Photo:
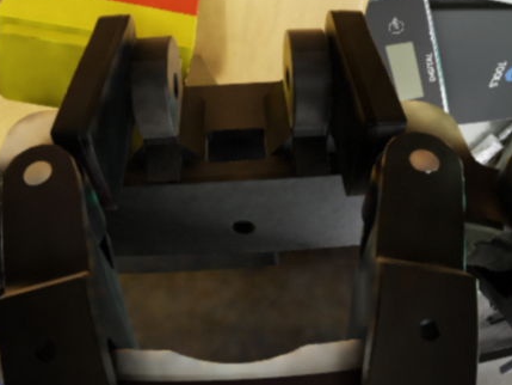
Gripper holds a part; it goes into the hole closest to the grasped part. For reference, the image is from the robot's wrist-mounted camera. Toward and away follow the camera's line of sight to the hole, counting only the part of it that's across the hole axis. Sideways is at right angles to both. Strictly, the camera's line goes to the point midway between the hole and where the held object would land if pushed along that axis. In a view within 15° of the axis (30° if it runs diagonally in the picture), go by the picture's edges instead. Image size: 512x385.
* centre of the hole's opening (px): [151, 224]
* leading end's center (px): [242, 204]
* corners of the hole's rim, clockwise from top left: [52, 187], [268, 171], [279, 264], [32, 276]
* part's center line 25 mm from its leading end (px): [236, 144]
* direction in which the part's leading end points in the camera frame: [-0.06, 0.71, 0.70]
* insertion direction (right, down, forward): [-0.05, 0.70, 0.71]
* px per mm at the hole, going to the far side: 2.6
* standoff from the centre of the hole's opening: 11.1 mm
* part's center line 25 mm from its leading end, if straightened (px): [235, 145]
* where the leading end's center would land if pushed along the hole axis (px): [244, 225]
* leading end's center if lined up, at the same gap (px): [143, 203]
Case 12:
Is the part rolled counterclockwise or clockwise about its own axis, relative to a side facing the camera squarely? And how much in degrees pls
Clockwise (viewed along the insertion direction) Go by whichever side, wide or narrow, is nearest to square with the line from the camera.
clockwise, 2.1°
